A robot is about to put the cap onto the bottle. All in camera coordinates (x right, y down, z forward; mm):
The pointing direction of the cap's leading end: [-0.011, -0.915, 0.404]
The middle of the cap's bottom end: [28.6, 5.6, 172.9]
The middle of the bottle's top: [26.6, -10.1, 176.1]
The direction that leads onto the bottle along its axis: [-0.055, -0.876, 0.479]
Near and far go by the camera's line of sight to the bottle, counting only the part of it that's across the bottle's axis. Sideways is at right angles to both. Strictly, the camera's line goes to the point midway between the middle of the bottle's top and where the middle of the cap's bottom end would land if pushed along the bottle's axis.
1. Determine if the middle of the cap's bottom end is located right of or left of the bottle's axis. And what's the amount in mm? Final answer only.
0 mm
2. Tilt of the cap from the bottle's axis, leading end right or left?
Right
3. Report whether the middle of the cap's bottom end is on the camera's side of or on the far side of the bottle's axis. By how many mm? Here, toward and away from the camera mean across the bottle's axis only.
5 mm to the far side
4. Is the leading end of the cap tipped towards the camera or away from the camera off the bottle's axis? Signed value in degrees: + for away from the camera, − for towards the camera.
-4
